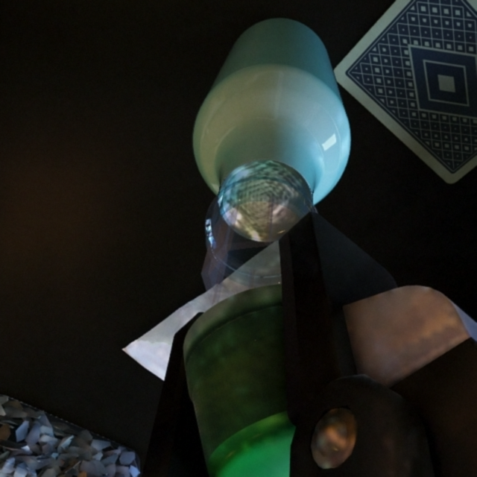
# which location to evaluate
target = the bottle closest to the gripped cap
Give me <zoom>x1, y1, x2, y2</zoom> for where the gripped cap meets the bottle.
<zoom>90, 180, 370, 460</zoom>
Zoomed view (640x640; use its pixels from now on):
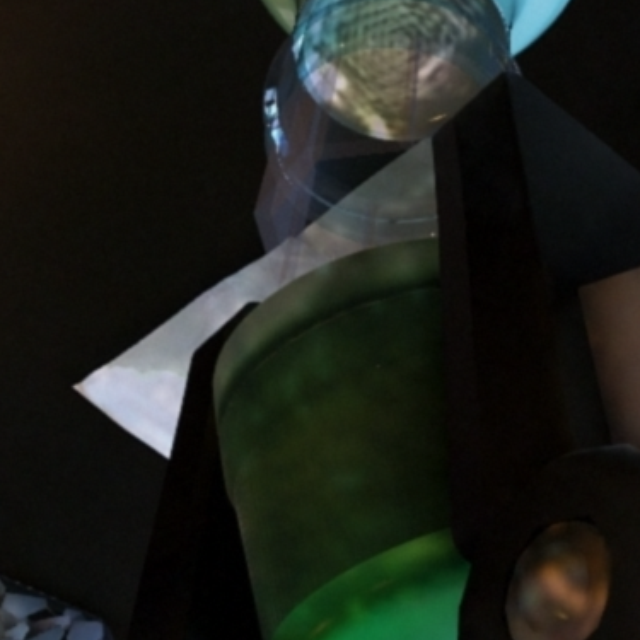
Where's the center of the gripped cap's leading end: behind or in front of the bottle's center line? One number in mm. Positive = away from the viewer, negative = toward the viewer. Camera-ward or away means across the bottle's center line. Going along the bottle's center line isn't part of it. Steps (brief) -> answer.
Leading end at (389, 353), bottle at (381, 239)
Gap along the axis ≈ 11.5 mm
Pushed straight on, it lands at (397, 251)
Its miss has a component of 9.5 px away from the viewer
Scale that way ≈ 9.7 px/mm
Offset = 9.5 / 9.7 = 1.0 mm
Final answer: 1.0
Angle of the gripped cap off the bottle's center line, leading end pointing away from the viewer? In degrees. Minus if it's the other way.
-11
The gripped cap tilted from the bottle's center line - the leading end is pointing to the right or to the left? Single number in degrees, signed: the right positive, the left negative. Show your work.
Leading end at (389, 353)
10 mm back along its center line: (429, 480)
If it were straight, that would be at (381, 465)
The difference has a component of 50.3 px to the right
At about 15.57 px/mm, that's 50.3 / 15.57 = 3.2 mm
Its rear end leans asin(3.2 / 10) = 19° that way, so its leading end points to the left
Final answer: -19
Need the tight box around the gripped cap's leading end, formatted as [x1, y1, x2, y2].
[211, 234, 560, 450]
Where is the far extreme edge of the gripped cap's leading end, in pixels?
(370, 447)
